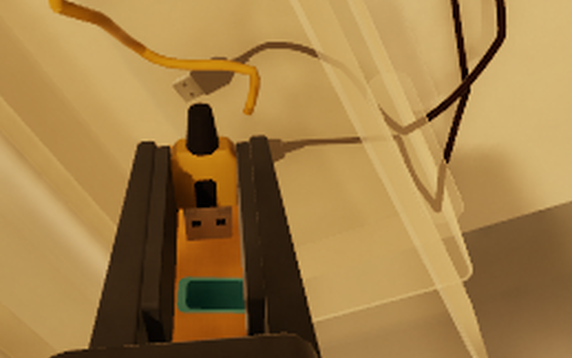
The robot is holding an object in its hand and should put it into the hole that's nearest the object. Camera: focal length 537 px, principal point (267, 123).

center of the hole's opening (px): (219, 294)
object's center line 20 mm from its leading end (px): (205, 175)
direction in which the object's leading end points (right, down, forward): [-0.01, 0.81, 0.59]
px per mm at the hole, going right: 3.7
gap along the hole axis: 16.2 mm
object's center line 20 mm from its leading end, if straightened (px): (214, 173)
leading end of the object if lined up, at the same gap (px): (224, 252)
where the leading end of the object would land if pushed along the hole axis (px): (206, 274)

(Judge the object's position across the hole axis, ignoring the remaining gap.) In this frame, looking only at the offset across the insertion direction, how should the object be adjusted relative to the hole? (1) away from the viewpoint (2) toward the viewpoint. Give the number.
2

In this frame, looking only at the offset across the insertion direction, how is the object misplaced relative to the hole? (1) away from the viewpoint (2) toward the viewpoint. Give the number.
1

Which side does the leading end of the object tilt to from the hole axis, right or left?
right

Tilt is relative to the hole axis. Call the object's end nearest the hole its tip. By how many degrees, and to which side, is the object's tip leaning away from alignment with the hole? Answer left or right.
6 degrees, right

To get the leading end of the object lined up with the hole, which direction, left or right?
right

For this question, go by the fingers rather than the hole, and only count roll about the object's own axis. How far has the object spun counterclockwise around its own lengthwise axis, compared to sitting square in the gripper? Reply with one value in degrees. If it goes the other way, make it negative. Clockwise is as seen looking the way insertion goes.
1
